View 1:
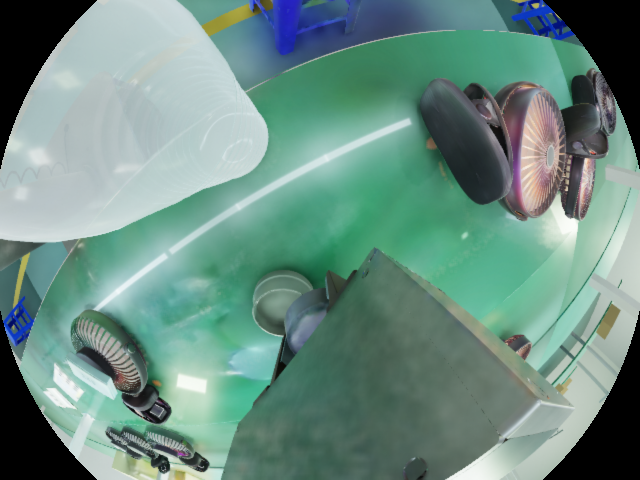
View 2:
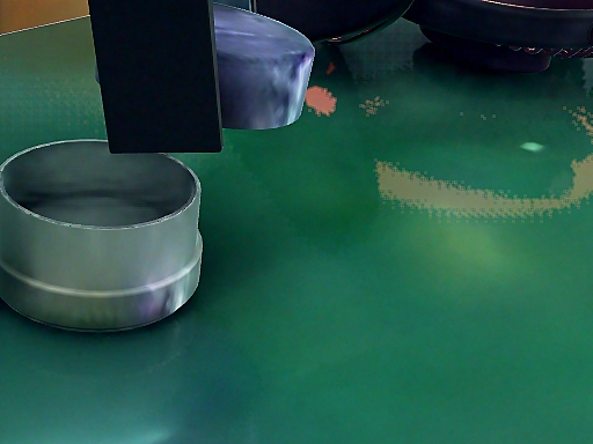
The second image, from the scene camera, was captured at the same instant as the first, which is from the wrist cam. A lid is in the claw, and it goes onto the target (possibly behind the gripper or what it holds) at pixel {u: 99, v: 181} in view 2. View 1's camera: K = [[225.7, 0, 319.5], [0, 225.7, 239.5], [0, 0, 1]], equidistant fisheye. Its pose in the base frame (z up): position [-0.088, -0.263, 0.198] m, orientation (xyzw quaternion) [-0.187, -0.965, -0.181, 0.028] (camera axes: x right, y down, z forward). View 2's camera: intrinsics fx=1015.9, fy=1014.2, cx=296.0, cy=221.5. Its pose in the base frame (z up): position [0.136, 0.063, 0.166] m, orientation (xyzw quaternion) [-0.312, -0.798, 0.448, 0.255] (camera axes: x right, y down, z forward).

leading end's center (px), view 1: [322, 319]
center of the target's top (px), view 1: [283, 314]
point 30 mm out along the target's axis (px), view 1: [283, 336]
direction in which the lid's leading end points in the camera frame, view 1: [-0.23, -0.31, 0.92]
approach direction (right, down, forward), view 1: [-0.12, -0.34, 0.93]
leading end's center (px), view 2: [199, 90]
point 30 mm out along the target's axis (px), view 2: [103, 83]
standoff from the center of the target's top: 22.4 mm
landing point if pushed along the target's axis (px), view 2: [193, 158]
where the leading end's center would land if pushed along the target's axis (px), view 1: [319, 304]
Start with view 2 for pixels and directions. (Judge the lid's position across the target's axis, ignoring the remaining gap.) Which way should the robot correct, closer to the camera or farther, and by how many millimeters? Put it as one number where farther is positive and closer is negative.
-20.5 mm
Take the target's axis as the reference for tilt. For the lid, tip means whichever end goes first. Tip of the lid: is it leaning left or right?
Left.
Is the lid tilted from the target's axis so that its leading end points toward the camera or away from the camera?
toward
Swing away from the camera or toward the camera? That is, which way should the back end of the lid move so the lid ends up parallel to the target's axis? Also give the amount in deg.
toward, 3.7°
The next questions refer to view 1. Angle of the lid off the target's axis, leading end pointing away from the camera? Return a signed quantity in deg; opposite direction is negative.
1.3
